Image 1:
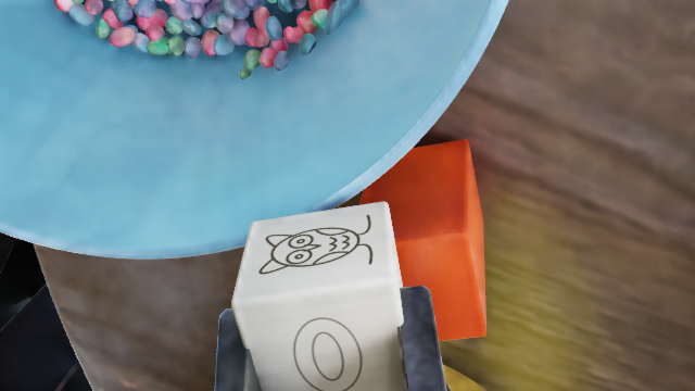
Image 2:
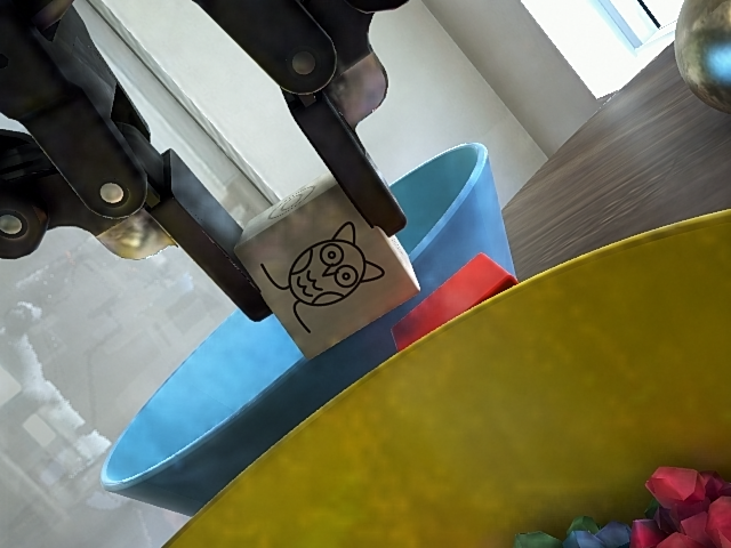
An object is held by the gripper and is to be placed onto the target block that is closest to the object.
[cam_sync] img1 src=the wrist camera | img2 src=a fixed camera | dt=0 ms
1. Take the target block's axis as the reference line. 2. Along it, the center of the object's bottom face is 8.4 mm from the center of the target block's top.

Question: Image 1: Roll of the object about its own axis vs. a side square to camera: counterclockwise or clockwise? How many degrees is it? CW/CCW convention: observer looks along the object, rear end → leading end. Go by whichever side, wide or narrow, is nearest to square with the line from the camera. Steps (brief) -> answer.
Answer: Across its leading end, its midline runs from (265, 277) to (397, 257)
Square to the camera, that would run from (264, 265) to (398, 270)
So it's rolled about 13° counterclockwise
Final answer: 13 degrees counterclockwise
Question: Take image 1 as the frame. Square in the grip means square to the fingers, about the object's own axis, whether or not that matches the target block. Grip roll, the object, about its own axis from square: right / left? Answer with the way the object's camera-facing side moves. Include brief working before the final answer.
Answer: Across its leading end, its midline runs from (265, 277) to (397, 257)
Square in the fingers, that would run from (265, 276) to (398, 259)
So it's rolled about 2° left
Final answer: left
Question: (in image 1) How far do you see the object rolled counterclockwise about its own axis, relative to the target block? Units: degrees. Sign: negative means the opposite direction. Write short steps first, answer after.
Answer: Across its leading end, its midline runs from (265, 277) to (397, 257)
Matched to the target block, that would run from (266, 281) to (397, 254)
So it's rolled about 4° clockwise
Final answer: -4
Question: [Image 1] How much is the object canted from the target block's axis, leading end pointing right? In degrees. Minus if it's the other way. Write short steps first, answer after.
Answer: Leading end at (331, 267)
20 mm back along its center line: (329, 324)
If it were straight, that would be at (313, 320)
The difference has a component of 16.3 px right
At about 5.1 px/mm, that's 16.3 / 5.1 = 3.2 mm
Its rear end leans asin(3.2 / 20) = 9° that way, so its leading end points left
Final answer: -9
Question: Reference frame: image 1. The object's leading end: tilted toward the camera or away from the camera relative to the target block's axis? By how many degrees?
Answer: 0 degrees
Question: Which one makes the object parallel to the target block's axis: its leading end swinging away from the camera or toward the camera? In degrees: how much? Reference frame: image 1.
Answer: 0 degrees
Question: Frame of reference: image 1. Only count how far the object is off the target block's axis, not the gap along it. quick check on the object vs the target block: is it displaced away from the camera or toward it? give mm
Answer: toward the camera, 7.2 mm
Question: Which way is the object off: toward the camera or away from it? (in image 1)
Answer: Toward the camera, 7.2 mm.
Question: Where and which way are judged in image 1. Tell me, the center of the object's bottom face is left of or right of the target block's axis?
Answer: left
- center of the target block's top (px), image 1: (415, 294)
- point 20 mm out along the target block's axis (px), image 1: (409, 347)
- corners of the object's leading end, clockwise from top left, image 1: (249, 220), (387, 198), (407, 312), (280, 330)
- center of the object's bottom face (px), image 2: (362, 306)
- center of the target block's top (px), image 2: (444, 303)
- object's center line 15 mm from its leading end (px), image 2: (327, 254)
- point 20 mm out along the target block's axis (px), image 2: (384, 235)
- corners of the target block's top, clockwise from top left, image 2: (388, 329), (481, 249), (511, 273), (400, 367)
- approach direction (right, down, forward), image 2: [0.66, 0.73, 0.18]
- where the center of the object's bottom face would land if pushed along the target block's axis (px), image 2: (385, 331)
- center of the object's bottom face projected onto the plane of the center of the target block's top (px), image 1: (337, 249)
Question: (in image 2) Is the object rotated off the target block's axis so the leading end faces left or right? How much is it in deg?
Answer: 8 degrees left
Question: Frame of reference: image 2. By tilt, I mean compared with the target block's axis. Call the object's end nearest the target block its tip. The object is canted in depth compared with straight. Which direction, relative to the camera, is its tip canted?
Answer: Away from the camera
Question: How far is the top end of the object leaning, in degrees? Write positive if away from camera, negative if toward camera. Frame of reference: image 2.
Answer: -5°
